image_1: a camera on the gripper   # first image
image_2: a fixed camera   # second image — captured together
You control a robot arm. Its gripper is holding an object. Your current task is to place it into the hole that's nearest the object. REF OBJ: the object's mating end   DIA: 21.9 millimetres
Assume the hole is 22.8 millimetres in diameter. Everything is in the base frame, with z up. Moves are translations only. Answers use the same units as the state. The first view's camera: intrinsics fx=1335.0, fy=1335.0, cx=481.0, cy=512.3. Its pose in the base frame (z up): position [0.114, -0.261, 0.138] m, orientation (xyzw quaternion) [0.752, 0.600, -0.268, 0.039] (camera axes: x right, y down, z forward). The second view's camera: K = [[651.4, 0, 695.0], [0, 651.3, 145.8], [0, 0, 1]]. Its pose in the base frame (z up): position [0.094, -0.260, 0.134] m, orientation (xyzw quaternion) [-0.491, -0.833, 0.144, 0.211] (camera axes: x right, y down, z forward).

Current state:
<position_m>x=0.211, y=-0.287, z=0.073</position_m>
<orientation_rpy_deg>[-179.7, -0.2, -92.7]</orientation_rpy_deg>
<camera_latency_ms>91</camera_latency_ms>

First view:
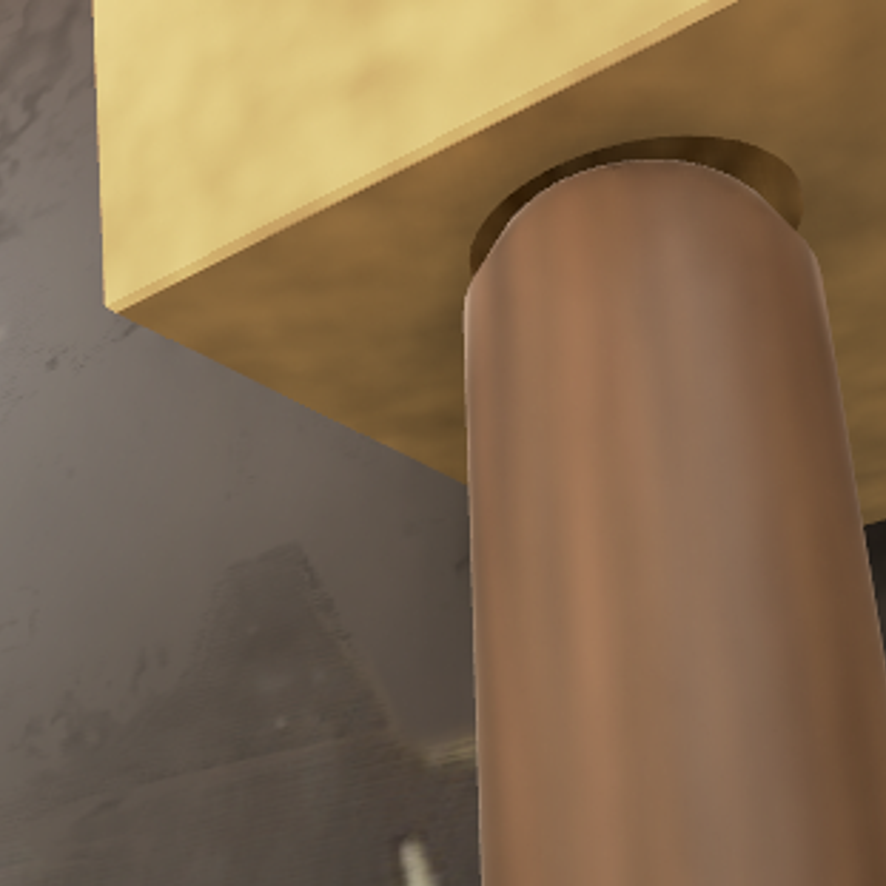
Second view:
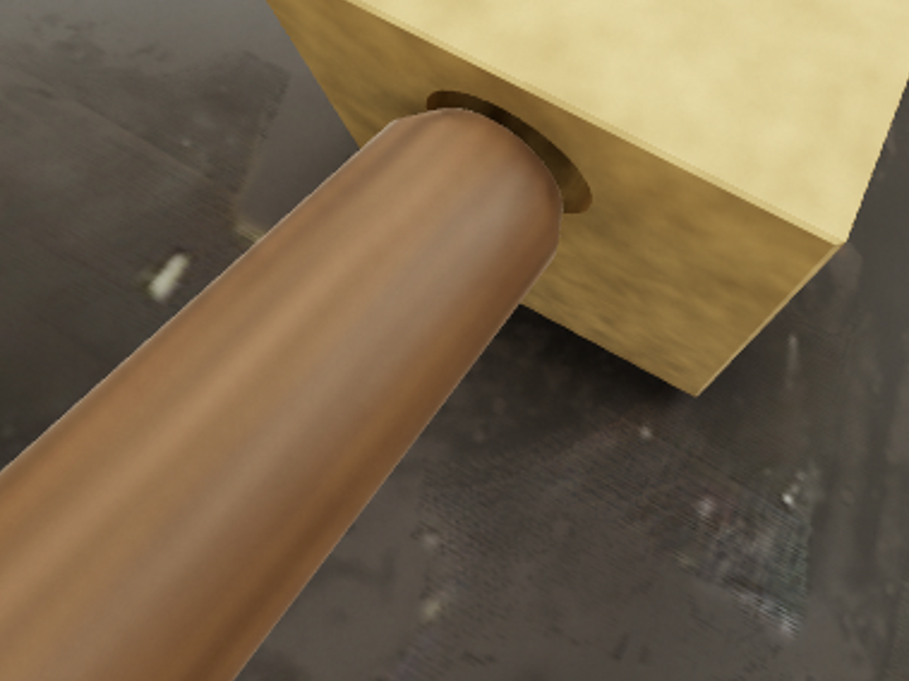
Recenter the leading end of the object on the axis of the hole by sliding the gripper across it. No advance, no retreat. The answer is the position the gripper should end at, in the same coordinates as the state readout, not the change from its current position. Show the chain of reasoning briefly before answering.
Now at x=0.211, y=-0.287, z=0.073
Move by x=0.000, y=-0.001, z=-0.005
x: 0.211 + 0.000 = 0.211
y: -0.287 - 0.001 = -0.288
z: 0.073 - 0.005 = 0.068
Answer: x=0.211, y=-0.288, z=0.068
